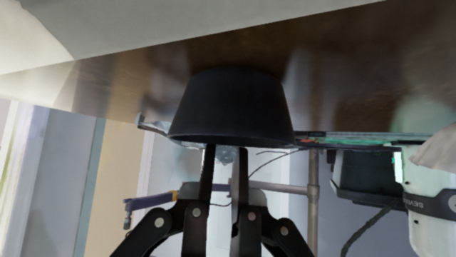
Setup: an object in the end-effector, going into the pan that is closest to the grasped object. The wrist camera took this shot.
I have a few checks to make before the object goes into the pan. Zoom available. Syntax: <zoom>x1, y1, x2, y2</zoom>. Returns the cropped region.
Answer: <zoom>160, 20, 380, 240</zoom>
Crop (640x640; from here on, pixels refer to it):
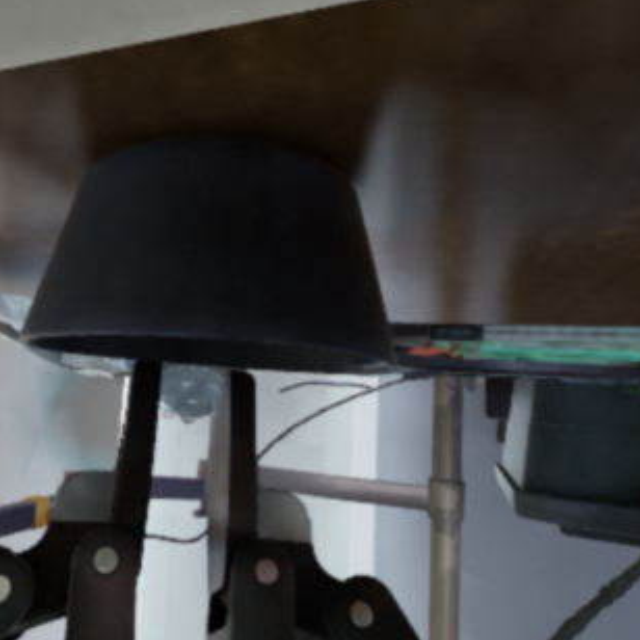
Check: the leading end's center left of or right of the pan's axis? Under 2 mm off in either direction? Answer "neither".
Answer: left
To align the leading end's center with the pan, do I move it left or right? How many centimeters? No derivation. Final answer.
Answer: 0.36 cm right
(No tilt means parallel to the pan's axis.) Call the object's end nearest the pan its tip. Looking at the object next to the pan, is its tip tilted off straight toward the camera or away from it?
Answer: Its tip is tilted off away from the camera.
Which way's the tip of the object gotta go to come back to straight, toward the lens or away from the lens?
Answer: Toward
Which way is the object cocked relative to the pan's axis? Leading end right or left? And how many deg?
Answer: 1° left
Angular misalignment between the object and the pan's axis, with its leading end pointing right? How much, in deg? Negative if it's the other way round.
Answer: -1
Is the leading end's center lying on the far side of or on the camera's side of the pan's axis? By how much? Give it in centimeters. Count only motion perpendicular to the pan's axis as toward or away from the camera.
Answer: Hard to tell from this view: probably between 0.30 cm to the camera's side and 2.70 cm to the far side. A closer look or another angle would help.
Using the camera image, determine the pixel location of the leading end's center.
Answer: [189, 379]
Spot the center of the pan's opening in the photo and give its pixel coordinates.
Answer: [206, 353]
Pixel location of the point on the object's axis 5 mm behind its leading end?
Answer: [188, 397]
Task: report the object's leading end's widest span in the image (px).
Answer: 72
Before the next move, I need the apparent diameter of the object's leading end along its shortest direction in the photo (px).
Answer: 33
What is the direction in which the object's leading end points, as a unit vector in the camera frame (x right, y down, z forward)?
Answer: [0.05, -0.83, 0.55]
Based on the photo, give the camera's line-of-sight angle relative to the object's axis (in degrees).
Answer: 63
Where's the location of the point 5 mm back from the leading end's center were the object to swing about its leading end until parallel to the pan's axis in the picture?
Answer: [188, 399]
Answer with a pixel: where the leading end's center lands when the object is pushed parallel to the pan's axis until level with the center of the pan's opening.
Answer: [191, 352]
